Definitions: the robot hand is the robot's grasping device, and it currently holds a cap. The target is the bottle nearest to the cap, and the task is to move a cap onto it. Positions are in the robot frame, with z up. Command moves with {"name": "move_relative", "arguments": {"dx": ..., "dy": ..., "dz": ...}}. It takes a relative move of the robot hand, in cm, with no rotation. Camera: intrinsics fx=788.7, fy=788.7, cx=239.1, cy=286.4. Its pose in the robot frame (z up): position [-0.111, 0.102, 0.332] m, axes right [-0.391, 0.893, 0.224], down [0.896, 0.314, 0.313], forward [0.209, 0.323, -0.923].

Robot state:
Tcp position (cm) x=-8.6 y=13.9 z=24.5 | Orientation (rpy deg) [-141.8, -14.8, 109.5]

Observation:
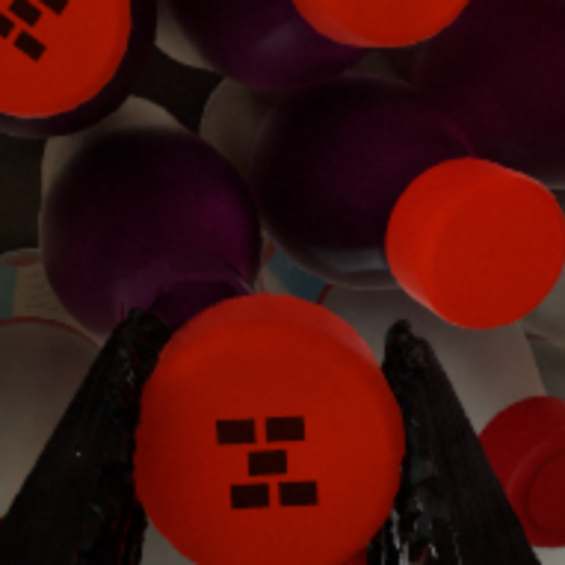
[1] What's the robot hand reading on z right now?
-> 24.5 cm

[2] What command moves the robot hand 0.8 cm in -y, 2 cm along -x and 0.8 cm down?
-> {"name": "move_relative", "arguments": {"dx": -2.0, "dy": -0.8, "dz": -0.8}}

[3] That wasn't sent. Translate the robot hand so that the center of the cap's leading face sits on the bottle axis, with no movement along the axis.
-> {"name": "move_relative", "arguments": {"dx": 0.5, "dy": 0.0, "dz": 0.0}}
